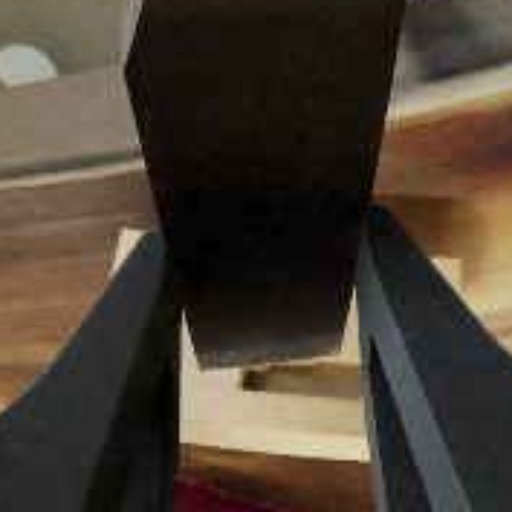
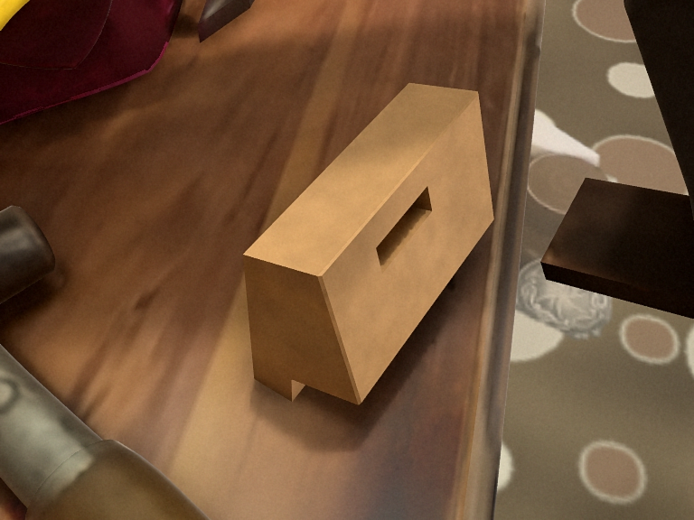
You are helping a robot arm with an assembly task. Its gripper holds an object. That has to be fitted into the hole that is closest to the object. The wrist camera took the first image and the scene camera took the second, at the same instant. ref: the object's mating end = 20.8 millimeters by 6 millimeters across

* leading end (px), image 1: (267, 346)
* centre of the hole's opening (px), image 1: (300, 377)
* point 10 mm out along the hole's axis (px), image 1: (300, 361)
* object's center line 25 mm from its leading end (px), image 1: (266, 284)
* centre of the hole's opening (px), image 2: (405, 228)
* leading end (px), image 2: (564, 227)
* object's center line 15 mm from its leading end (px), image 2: (642, 245)
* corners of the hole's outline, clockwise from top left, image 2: (427, 185), (432, 211), (382, 273), (375, 248)
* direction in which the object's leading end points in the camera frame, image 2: [-0.80, -0.23, 0.55]
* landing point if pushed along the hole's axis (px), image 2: (410, 195)
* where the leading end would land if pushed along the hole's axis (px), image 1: (272, 405)
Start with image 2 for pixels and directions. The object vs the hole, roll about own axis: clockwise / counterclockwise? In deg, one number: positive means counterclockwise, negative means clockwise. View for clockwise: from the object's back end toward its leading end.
14.7
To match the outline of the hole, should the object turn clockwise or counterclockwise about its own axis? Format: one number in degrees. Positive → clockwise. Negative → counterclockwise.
14.7
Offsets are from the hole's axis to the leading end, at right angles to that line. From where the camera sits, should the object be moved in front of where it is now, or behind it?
behind
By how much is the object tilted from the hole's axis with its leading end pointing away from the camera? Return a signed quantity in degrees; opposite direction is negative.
1.1
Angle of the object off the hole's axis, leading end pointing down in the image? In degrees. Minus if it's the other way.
-0.8
